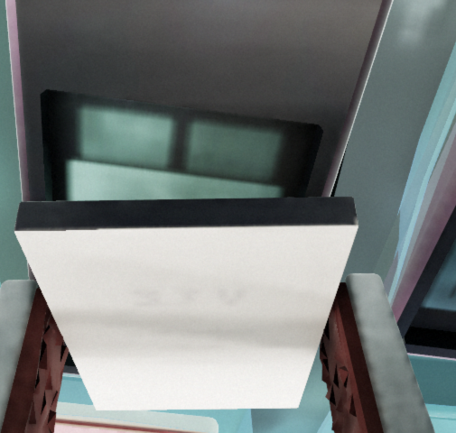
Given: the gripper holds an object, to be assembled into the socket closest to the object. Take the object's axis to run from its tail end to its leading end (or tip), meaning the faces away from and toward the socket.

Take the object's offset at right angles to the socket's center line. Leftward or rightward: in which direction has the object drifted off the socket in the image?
Rightward
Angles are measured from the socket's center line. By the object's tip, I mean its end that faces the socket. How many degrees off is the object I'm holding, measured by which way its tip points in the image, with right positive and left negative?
-5°
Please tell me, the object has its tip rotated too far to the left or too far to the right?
Too far to the left.
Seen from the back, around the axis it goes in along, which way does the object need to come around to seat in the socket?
Clockwise
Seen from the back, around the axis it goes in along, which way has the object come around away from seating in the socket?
Counterclockwise
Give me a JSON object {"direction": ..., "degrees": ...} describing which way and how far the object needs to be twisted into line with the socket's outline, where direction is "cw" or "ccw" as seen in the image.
{"direction": "cw", "degrees": 7}
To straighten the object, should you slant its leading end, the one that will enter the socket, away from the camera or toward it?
away
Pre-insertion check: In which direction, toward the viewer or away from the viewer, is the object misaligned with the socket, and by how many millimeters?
Toward the viewer, 2.4 mm
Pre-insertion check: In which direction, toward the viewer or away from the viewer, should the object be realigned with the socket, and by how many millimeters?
Away from the viewer, 2.4 mm
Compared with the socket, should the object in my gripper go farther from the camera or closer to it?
It should go farther from the camera.
